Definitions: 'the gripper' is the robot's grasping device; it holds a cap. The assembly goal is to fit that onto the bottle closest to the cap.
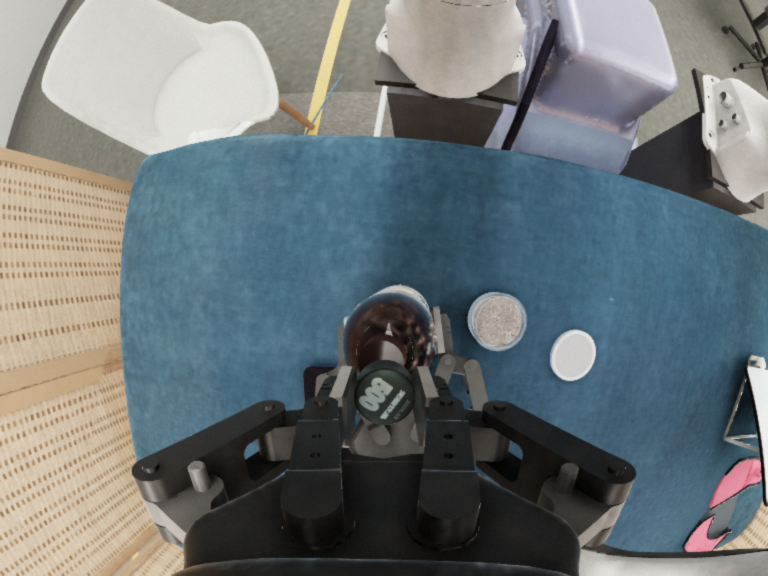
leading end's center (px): (384, 386)
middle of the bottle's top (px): (380, 363)
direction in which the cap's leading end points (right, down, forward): [0.01, -0.05, 1.00]
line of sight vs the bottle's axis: 17°
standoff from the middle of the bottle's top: 9.1 mm
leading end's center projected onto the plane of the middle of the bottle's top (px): (386, 380)
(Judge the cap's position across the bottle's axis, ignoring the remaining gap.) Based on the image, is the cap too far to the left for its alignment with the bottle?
No
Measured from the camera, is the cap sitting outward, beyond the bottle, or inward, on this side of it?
Outward
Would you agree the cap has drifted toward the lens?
No
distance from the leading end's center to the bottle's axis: 10.1 mm
